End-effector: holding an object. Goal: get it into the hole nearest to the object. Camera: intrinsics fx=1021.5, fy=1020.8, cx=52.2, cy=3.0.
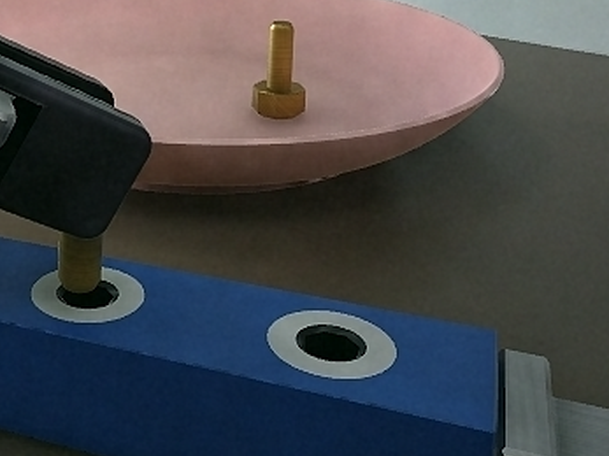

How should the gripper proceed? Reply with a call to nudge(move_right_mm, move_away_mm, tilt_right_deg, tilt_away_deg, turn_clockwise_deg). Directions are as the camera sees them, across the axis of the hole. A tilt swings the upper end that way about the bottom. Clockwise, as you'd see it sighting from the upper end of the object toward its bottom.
nudge(1.6, 0.8, -2, 4, 0)
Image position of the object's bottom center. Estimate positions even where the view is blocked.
(79, 284)
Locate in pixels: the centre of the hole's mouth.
(87, 292)
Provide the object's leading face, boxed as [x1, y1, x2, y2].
[58, 273, 99, 296]
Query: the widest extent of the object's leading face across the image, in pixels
41 px
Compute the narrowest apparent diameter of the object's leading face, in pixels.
23 px
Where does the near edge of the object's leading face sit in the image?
(78, 296)
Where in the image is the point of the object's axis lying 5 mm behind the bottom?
(80, 260)
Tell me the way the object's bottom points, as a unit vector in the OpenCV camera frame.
[-0.03, 0.96, 0.29]
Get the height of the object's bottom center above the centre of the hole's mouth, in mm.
2.0 mm
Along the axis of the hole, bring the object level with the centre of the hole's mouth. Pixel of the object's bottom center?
(79, 294)
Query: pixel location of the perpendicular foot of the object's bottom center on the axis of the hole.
(87, 282)
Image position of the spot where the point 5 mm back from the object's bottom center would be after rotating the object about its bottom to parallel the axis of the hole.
(78, 259)
